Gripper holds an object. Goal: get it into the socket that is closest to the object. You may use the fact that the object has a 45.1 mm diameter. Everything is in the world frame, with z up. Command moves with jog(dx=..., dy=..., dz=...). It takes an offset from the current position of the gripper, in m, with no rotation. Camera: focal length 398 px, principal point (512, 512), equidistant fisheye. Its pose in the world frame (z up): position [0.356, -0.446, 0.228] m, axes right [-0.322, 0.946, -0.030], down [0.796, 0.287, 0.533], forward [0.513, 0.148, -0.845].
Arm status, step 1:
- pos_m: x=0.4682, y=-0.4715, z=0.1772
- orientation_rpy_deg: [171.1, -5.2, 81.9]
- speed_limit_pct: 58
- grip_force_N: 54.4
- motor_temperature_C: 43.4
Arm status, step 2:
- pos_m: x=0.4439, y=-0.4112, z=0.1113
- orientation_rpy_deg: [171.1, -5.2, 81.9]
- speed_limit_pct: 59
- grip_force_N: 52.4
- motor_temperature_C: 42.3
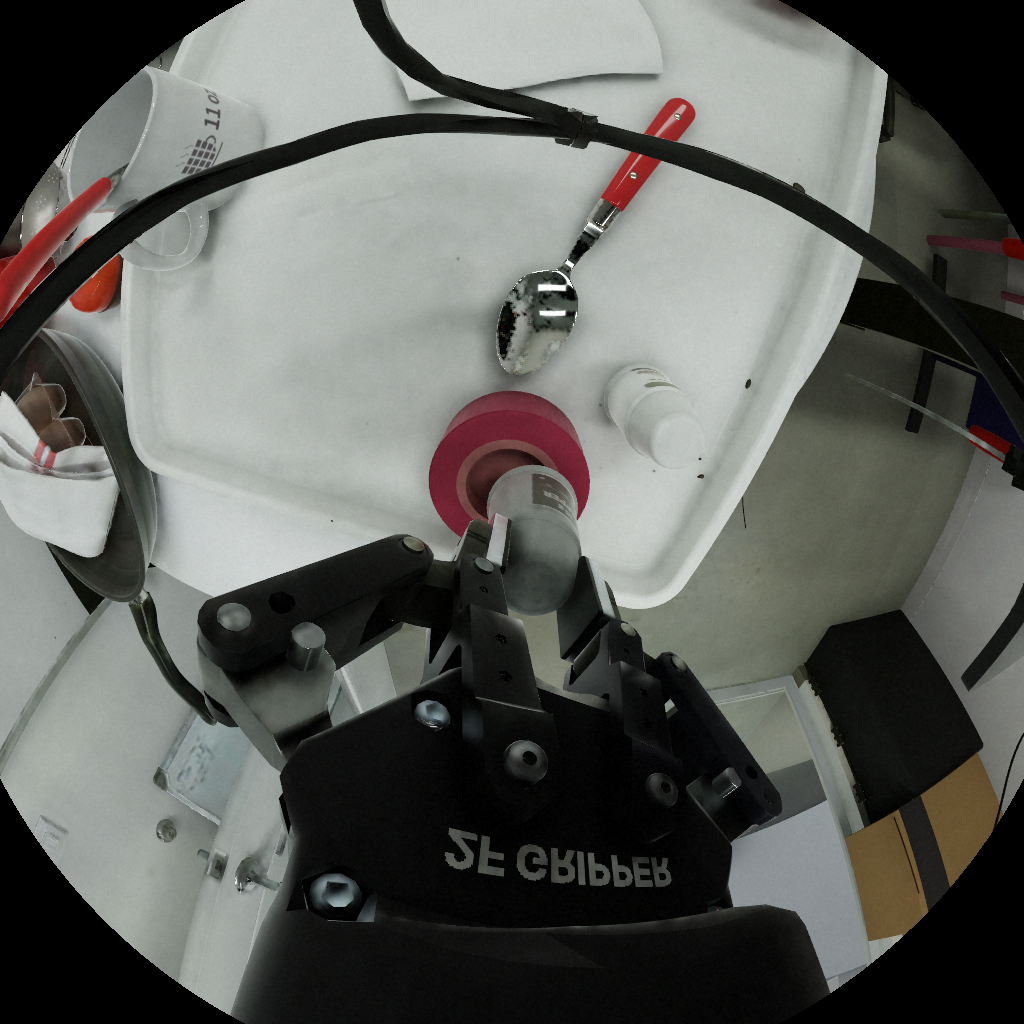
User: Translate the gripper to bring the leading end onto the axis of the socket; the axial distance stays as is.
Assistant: jog(dx=0.0025, dy=-0.0123, dz=0.0000)

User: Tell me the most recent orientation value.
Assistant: [171.1, -5.2, 81.9]
